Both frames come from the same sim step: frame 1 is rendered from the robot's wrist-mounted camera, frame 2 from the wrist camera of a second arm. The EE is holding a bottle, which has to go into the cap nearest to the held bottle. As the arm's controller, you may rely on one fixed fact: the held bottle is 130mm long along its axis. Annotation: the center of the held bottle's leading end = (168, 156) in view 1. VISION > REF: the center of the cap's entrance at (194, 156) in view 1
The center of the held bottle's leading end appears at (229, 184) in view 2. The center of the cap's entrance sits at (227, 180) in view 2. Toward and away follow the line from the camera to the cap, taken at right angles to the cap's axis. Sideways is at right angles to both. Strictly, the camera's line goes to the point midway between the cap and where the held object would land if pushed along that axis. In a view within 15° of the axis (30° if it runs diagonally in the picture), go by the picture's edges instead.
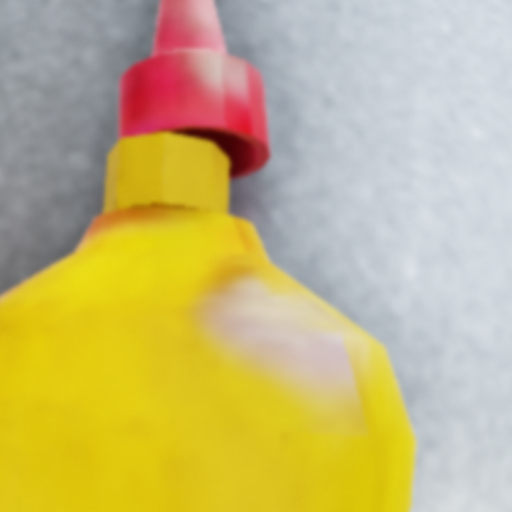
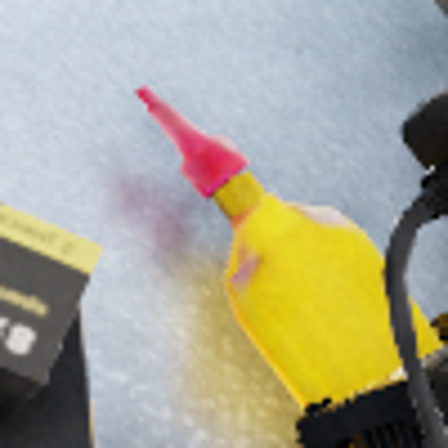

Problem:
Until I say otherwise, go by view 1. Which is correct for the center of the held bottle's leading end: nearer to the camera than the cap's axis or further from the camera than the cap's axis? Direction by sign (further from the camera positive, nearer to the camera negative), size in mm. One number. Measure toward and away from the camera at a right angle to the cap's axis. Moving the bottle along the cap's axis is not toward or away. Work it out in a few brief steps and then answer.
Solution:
View 1: leading end at (168, 156), cap at (194, 156)
View 2: leading end at (229, 184), cap at (227, 180)
Let g be the gap along the axis, d the offset away from view 1's camera, and s the offset to the right in view 1
s ≈ -3.4 mm
In view 1 it looks 0.0 mm out along the axis: 0.91 g + 0.41 d + 0.01 s = 0.0
In view 2 it looks -0.2 mm across the axis (right is positive): -0.71 d + 0.7 s = -0.2
Solving: g = 1.4 mm, d = -3.1 mm
Answer: -3.1
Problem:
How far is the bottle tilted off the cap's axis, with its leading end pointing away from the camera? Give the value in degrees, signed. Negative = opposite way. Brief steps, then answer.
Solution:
If it were straight, the bottle would be seen about 66° from end-on
It's seen about 67° from end-on
Its tail end leans 67 - 66 = 1° further from the camera, so its leading end points nearer to the camera
Answer: -1
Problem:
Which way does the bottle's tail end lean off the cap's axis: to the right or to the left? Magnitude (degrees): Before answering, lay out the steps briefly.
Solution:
Leading end at (168, 156)
30 mm back along its center line: (154, 390)
If it were straight, that would be at (168, 391)
The difference has a component of 13.9 px to the left
At about 8.37 px/mm, that's 13.9 / 8.37 = 1.7 mm
Its tail end leans asin(1.7 / 30) = 3° that way, so its leading end points to the right
Answer: Left, 3°
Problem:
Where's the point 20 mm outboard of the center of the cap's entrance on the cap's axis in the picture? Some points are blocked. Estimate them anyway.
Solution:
(196, 302)
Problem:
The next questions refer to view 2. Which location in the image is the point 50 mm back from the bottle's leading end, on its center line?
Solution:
(331, 318)
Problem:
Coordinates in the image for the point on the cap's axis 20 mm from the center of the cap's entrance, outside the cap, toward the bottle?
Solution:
(271, 231)
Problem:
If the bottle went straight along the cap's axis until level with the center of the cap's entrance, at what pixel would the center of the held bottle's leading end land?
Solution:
(226, 180)
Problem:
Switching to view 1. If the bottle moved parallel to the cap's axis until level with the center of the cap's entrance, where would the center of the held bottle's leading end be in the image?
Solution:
(168, 146)
